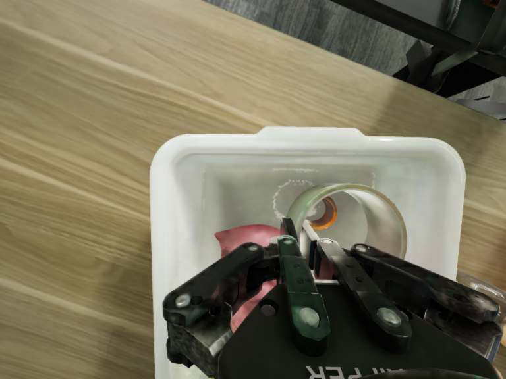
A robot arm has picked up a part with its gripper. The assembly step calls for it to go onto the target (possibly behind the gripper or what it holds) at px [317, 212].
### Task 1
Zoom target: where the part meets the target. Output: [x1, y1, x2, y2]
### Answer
[240, 180, 390, 330]
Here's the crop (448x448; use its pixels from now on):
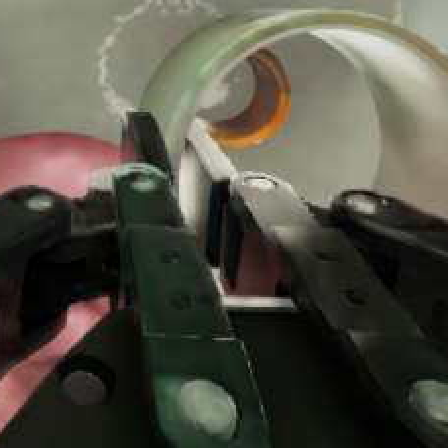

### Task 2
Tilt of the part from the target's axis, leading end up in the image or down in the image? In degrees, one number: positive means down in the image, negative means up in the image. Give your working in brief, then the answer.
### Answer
Leading end at (264, 143)
30 mm back along its center line: (303, 168)
If it were straight, that would be at (303, 174)
The difference has a component of 6.3 px up in the image
At about 3.57 px/mm, that's 6.3 / 3.57 = 1.8 mm
Its back end leans asin(1.8 / 30) = 3° that way, so its leading end points down in the image
Answer: +3

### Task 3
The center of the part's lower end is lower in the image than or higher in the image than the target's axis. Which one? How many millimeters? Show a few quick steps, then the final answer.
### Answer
Leading end at (264, 143), target at (232, 95)
Gap along the axis ≈ 48.6 mm
Pushed straight on, it lands at (220, 109)
Its miss has a component of 14.1 px down in the image
Scale that way ≈ 2.45 px/mm
Offset = 14.1 / 2.45 = 5.8 mm
Answer: lower, 5.8 mm

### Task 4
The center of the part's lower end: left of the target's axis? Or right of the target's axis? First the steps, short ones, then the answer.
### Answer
Leading end at (264, 143), target at (232, 95)
Gap along the axis ≈ 48.6 mm
Pushed straight on, it lands at (220, 109)
Its miss has a component of 11.8 px left
Scale that way ≈ 2.5 px/mm
Offset = 11.8 / 2.5 = 4.7 mm
Answer: left

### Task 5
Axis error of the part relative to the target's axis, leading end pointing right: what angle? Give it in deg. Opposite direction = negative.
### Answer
0

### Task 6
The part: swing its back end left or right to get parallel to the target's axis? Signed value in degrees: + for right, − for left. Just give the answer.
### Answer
0

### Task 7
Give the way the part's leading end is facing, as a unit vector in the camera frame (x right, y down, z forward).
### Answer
[0.01, -0.04, 1.00]
